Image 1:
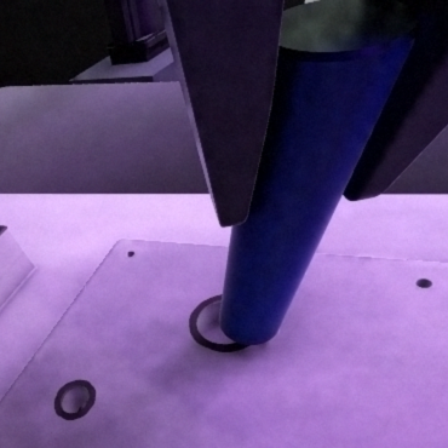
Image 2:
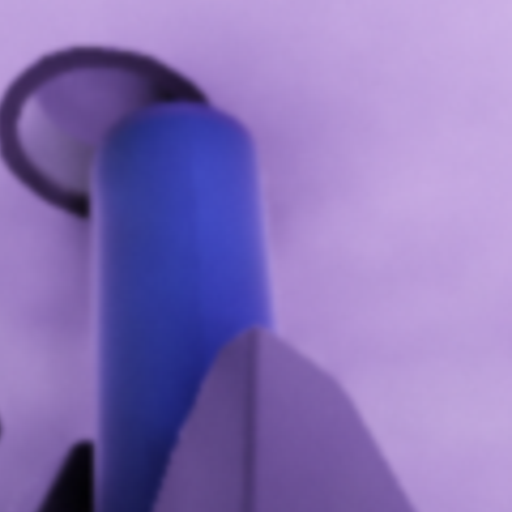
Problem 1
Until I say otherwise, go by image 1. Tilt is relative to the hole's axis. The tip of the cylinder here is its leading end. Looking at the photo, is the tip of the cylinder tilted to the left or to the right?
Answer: To the left.
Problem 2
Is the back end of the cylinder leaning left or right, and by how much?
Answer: Right, 6.7°
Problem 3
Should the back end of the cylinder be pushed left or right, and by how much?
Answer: Left, 6.7°
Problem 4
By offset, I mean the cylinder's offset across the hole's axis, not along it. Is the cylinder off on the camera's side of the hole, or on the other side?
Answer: the camera's side
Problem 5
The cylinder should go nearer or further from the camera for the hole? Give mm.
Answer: Further, 3.4 mm.
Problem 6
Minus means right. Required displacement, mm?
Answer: 6.1 mm
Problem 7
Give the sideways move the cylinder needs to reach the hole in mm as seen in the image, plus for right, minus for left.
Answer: -6.1 mm
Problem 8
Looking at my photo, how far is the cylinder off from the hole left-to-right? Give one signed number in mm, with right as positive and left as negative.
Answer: +6.1 mm
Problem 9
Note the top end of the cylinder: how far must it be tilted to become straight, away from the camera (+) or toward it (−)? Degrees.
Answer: 3.6°
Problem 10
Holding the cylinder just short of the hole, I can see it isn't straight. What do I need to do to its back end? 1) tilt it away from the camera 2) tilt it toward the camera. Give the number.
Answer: 1
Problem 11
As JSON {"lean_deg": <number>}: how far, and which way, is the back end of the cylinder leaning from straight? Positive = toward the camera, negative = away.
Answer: {"lean_deg": 3.6}
